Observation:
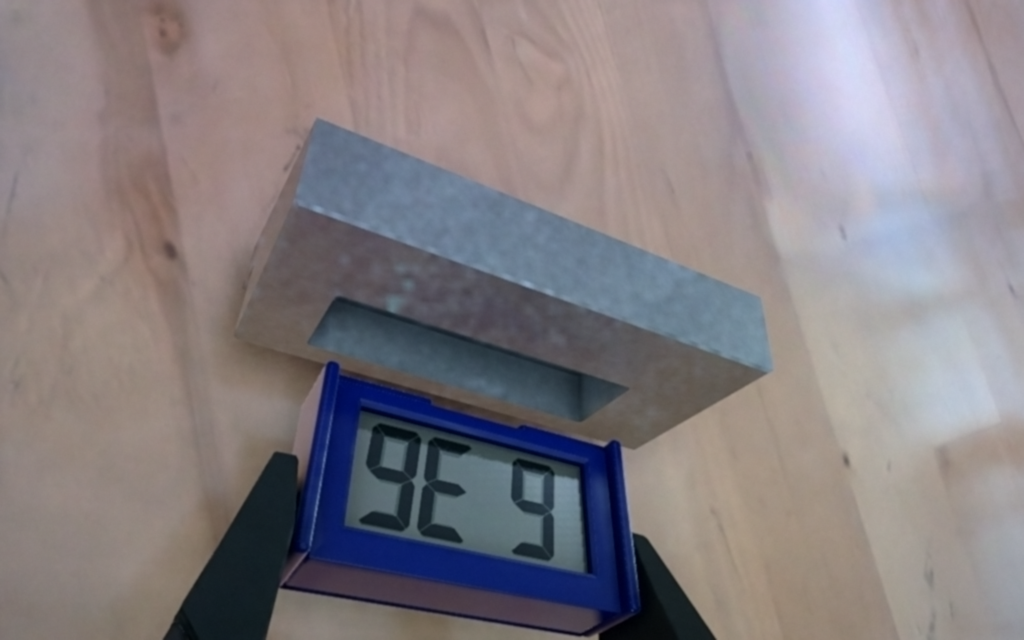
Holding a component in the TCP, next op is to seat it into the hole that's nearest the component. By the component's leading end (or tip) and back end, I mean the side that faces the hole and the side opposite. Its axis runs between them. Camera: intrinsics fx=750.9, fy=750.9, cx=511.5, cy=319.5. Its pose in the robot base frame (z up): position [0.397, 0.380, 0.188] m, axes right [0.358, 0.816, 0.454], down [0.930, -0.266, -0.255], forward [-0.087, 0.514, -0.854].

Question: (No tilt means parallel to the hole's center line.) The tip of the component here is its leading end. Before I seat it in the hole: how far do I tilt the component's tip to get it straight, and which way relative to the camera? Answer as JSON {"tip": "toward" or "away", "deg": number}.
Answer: {"tip": "toward", "deg": 6}
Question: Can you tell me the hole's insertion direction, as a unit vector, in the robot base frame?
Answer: [-0.81, 0.54, -0.24]
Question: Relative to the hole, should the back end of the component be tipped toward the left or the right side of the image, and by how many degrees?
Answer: Toward the left side, 2 degrees
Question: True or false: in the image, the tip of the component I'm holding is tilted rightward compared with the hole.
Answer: False
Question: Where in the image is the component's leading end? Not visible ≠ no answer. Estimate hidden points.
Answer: (467, 423)
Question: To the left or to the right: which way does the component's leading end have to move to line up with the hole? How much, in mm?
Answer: 0.4 mm right
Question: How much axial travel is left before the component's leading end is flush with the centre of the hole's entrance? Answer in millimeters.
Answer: 11.8 mm
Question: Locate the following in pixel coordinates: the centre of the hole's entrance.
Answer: (473, 366)
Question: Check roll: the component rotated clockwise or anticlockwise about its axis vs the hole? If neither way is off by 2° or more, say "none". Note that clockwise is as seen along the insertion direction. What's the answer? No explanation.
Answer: none
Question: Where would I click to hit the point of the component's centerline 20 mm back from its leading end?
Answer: (464, 519)
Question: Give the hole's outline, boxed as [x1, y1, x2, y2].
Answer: [305, 294, 631, 422]
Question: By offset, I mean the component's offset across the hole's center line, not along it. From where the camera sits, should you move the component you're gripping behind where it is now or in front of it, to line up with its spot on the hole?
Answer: In front
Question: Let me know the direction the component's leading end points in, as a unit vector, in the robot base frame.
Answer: [-0.77, 0.52, -0.35]
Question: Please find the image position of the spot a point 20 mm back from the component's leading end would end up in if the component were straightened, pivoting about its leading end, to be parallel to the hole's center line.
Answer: (459, 524)
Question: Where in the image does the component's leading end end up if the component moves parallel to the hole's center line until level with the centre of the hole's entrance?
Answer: (471, 370)
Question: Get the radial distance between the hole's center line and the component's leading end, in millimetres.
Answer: 1.7
